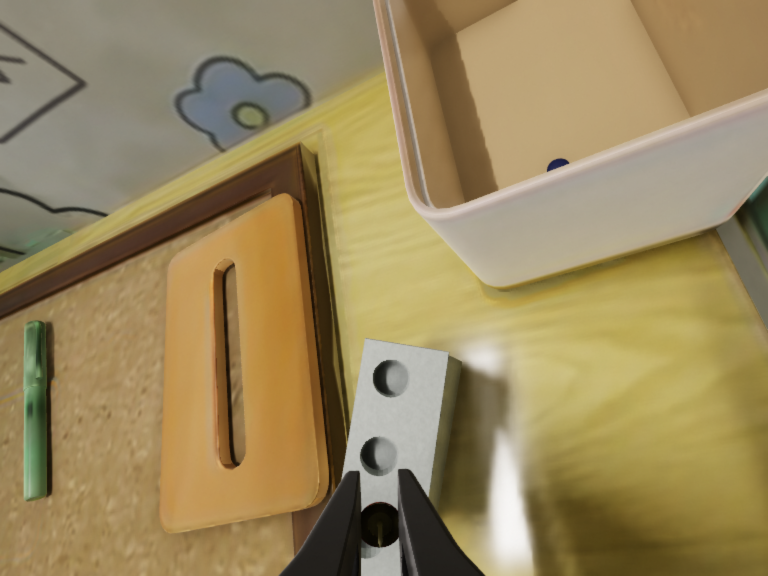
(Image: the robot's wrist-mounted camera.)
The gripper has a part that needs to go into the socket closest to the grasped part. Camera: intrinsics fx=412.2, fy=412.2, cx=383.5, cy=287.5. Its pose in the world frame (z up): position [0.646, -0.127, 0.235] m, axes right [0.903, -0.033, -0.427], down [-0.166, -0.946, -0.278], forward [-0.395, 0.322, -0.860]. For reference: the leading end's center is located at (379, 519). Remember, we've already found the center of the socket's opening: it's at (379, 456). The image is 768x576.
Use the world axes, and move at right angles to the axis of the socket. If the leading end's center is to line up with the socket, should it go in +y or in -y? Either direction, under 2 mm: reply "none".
+y
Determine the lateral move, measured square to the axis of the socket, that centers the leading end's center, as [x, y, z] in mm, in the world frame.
[0.6, 5.7, 1.0]
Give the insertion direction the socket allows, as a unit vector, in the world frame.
[-0.43, 0.20, -0.88]
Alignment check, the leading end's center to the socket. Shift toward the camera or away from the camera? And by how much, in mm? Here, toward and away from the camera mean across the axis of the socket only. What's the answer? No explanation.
toward, 5.8 mm
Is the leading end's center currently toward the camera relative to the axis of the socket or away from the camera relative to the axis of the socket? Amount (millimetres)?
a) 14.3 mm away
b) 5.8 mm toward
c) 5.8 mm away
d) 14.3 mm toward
c
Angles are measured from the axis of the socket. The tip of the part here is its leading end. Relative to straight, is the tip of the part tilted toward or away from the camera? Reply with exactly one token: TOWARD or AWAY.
TOWARD
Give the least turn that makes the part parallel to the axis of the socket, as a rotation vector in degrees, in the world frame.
[-7, 0, 3]
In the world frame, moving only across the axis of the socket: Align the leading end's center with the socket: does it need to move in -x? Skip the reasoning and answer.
no
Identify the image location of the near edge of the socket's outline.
(378, 436)
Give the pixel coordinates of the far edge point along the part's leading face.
(380, 539)
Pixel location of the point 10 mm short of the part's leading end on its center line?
(380, 545)
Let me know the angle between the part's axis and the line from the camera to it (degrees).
30°
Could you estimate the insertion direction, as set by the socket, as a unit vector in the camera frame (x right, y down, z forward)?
[-0.02, 0.12, 0.99]
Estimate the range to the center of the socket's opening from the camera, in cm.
14.6 cm
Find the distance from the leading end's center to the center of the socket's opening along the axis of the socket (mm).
33.5 mm
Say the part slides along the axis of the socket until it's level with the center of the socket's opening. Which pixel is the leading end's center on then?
(379, 474)
